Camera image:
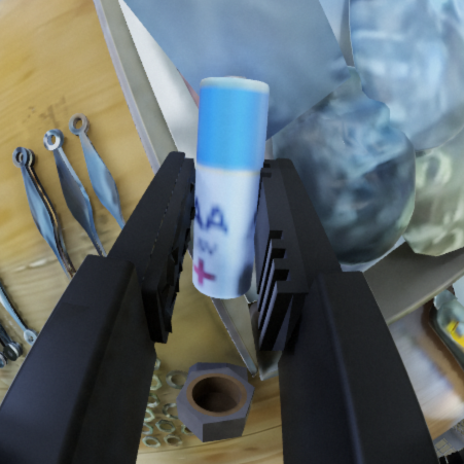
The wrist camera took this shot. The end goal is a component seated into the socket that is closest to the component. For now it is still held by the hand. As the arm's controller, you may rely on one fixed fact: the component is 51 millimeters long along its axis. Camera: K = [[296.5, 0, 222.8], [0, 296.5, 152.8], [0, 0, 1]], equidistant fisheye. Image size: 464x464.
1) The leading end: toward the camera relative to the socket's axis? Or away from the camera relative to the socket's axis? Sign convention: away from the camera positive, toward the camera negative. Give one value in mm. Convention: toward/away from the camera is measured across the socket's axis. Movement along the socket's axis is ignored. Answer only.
-1.8

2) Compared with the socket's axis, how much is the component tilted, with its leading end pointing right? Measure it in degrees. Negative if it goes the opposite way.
-1

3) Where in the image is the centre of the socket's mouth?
(216, 393)

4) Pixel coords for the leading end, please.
(221, 285)

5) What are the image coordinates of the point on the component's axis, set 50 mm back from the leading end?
(235, 81)

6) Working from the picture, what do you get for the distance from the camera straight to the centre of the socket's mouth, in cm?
12.0 cm

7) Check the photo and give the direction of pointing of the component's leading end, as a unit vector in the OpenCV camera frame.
[-0.06, 0.98, 0.16]

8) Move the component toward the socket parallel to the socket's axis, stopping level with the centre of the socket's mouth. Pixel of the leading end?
(215, 397)

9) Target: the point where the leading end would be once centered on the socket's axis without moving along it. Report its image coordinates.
(223, 281)
